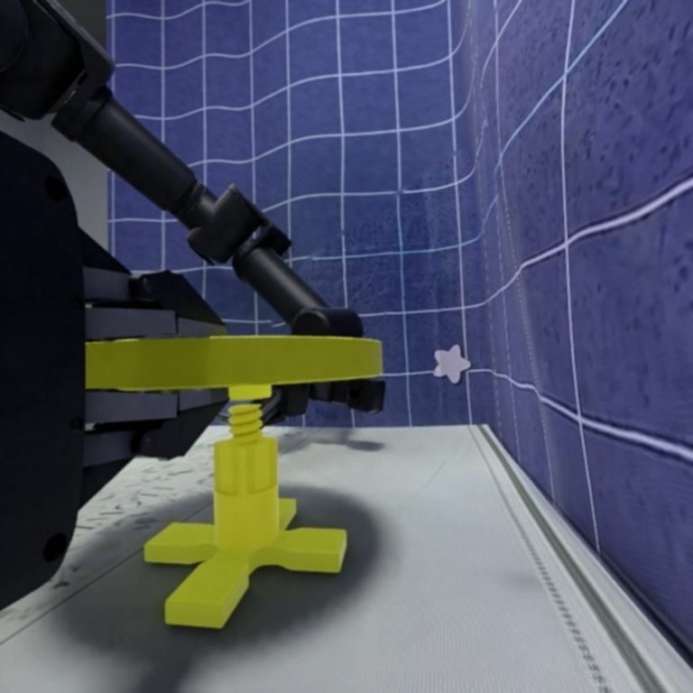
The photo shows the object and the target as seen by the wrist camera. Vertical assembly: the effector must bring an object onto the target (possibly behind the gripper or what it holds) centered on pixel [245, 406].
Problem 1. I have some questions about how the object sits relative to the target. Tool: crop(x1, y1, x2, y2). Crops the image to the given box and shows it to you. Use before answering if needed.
crop(170, 330, 280, 440)
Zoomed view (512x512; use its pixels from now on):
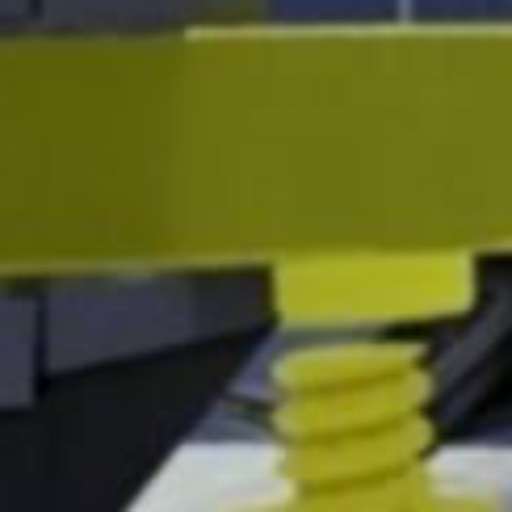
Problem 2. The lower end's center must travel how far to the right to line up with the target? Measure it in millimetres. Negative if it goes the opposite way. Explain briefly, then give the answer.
Lower end at (327, 314), target at (351, 352)
Gap along the axis ≈ 5.5 mm
Pushed straight on, it lands at (328, 352)
Its miss has a component of 23.3 px to the left
Scale that way ≈ 7.2 px/mm
Offset = 23.3 / 7.2 = 3.2 mm
=> 3.2
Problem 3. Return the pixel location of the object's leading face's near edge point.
(327, 327)
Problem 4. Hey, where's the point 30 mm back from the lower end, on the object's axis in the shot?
(323, 108)
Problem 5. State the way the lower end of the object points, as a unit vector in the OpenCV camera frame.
[0.03, 1.00, -0.05]
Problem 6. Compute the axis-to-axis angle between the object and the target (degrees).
1 deg
